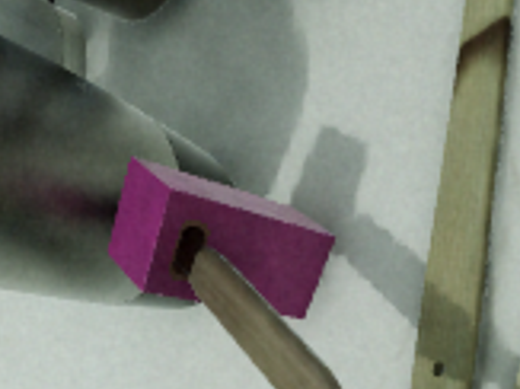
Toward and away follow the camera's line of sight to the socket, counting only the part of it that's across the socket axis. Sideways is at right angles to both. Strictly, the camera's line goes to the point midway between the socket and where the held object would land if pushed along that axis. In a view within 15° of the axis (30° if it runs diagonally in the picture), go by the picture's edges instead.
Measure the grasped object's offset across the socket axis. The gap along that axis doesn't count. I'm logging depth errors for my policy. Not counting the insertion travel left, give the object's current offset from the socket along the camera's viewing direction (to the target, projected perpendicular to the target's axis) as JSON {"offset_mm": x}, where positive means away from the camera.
{"offset_mm": 5}
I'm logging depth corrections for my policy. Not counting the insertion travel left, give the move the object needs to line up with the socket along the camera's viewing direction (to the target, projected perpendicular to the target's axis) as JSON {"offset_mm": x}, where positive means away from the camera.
{"offset_mm": -5}
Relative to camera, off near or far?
Far
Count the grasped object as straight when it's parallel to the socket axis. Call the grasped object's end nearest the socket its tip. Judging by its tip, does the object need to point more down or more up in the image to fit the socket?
down
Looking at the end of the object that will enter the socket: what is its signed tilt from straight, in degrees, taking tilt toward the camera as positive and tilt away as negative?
4°
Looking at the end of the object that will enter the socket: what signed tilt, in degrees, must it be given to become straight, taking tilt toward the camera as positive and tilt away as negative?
-4°
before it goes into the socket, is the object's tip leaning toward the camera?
yes
